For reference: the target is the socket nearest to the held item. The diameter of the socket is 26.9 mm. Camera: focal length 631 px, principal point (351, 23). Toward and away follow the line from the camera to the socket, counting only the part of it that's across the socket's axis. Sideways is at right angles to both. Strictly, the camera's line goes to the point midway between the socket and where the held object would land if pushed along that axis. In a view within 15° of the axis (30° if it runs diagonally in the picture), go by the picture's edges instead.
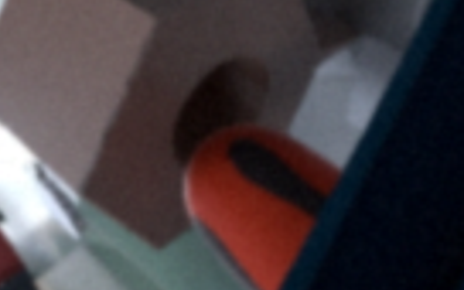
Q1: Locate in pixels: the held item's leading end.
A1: (211, 155)
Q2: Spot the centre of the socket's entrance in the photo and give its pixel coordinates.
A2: (224, 113)
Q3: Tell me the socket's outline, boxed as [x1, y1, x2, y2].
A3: [172, 55, 269, 170]
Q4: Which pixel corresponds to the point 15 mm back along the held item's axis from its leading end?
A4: (260, 196)
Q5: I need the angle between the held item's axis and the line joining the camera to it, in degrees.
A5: 52.8°
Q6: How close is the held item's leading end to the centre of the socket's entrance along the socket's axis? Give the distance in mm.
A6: 4.2 mm
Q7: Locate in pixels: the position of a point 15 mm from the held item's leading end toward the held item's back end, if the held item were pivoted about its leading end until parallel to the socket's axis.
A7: (265, 195)
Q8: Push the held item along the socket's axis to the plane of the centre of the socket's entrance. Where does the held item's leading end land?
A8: (198, 145)
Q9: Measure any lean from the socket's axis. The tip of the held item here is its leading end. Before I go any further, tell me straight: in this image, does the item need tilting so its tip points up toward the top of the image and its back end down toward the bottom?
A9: No
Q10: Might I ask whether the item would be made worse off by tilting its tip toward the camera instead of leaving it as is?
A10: No
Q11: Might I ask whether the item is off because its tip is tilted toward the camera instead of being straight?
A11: No
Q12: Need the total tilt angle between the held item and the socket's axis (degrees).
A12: 5.9°
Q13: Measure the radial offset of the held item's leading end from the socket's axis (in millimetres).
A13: 8.3 mm
